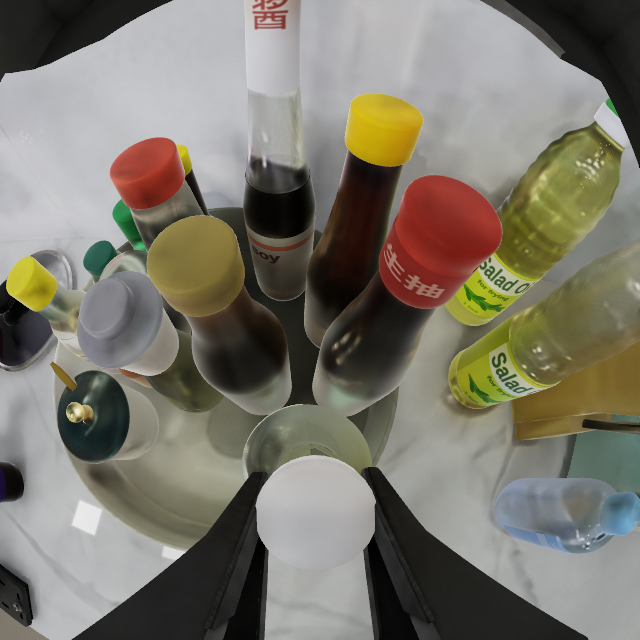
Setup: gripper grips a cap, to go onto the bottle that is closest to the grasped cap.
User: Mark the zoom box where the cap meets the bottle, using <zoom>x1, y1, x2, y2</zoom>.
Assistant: <zoom>190, 400, 370, 580</zoom>
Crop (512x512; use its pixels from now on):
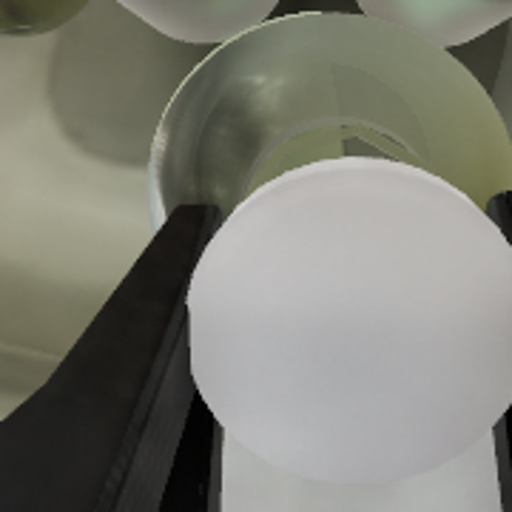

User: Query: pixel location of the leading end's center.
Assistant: (357, 305)

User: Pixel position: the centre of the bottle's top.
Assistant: (344, 229)

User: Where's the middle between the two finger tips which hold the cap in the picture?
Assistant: (355, 232)

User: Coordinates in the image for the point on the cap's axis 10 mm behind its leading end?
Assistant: (359, 333)

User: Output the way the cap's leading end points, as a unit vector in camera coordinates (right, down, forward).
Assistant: [-0.03, 0.32, 0.95]

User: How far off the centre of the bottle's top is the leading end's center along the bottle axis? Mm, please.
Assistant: Unclear when looking along the axis: probably 8 to 20 mm. A side view would settle it.

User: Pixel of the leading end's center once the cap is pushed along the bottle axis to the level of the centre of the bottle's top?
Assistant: (350, 278)

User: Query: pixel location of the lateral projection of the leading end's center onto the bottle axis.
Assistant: (350, 247)

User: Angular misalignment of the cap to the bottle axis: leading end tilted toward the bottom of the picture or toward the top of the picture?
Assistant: Up

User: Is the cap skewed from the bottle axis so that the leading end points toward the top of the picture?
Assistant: Yes

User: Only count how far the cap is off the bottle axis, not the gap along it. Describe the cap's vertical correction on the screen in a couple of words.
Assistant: Move it up

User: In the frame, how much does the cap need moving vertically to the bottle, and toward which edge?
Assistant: 6.1 mm, toward the top edge
